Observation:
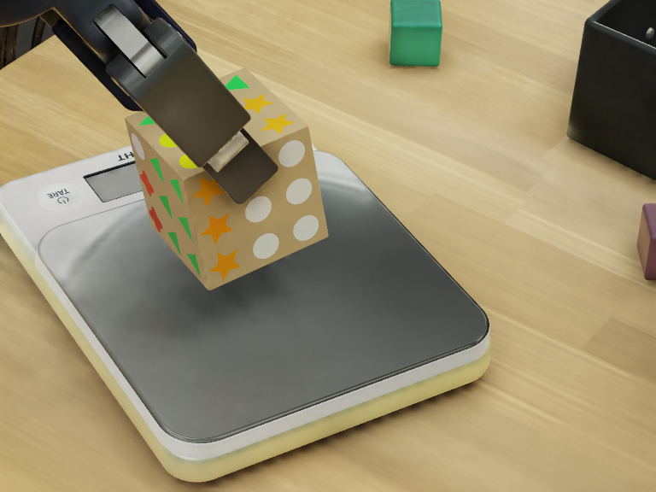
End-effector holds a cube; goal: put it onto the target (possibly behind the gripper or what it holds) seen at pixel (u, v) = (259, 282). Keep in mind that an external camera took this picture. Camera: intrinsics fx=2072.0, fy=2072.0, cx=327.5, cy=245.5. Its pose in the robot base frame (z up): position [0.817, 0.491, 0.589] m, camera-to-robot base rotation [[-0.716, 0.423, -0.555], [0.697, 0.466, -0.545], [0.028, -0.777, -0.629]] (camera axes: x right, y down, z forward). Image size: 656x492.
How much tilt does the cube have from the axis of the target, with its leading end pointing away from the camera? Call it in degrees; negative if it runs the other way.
-2
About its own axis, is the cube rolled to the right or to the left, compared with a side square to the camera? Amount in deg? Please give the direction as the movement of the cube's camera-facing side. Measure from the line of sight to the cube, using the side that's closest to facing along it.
20° right
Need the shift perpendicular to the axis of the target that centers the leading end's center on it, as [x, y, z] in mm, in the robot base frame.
[-6.2, 6.1, 0.0]
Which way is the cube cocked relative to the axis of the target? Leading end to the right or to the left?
right
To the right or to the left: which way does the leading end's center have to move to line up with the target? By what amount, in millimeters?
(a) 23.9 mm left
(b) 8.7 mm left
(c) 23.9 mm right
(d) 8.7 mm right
d
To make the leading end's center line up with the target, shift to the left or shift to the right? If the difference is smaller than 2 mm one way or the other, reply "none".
right
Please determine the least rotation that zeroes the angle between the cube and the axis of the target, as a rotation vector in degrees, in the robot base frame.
[-8, -6, 0]
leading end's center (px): [238, 231]
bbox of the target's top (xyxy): [23, 139, 507, 454]
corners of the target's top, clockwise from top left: [23, 234], [326, 139], [507, 333], [179, 454]
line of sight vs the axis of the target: 50°
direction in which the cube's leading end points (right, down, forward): [0.14, 0.79, 0.60]
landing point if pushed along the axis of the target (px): [238, 282]
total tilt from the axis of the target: 10°
